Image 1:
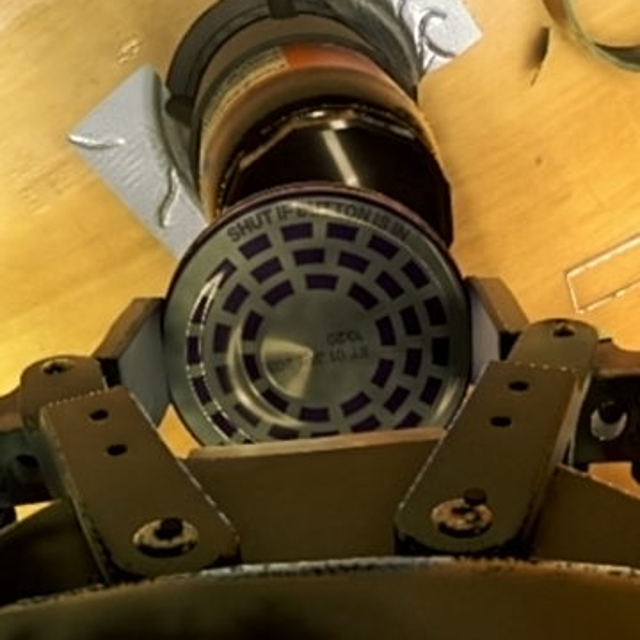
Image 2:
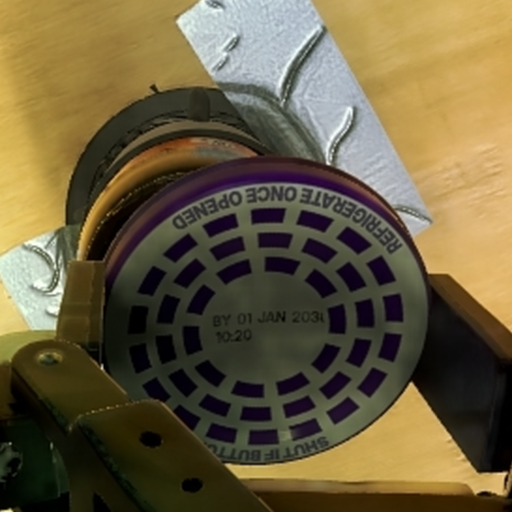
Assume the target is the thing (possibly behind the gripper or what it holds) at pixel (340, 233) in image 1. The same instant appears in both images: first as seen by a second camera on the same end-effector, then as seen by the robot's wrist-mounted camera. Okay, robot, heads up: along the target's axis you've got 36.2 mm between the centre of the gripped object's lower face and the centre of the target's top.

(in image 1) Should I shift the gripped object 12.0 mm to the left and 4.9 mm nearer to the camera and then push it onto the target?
No. That move goes the wrong way. Tilt the gripped object's tail end 16.3° further from the camera, pivoting on its leading end. Move the gripped object 12.0 mm to the right and 4.9 mm nearer to the camera. Then slide it straight on.
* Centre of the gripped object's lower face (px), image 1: [317, 339]
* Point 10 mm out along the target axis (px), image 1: [347, 250]
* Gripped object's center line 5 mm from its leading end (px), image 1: [317, 346]
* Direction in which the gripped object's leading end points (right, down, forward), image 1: [0.05, -0.12, 0.99]
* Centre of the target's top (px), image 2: [200, 298]
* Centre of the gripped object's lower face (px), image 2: [258, 309]
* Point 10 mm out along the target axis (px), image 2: [200, 308]
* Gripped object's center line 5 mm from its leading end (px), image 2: [262, 322]
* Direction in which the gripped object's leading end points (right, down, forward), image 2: [-0.03, -0.40, 0.92]
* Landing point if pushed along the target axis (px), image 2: [245, 272]
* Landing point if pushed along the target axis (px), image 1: [299, 263]
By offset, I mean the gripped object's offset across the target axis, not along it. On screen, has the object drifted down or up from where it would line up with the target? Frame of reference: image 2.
Up
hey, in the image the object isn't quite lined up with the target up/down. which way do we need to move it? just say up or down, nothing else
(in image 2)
down
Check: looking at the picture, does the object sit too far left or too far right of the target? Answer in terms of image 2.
Too far right
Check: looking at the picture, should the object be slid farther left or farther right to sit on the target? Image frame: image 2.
Farther left
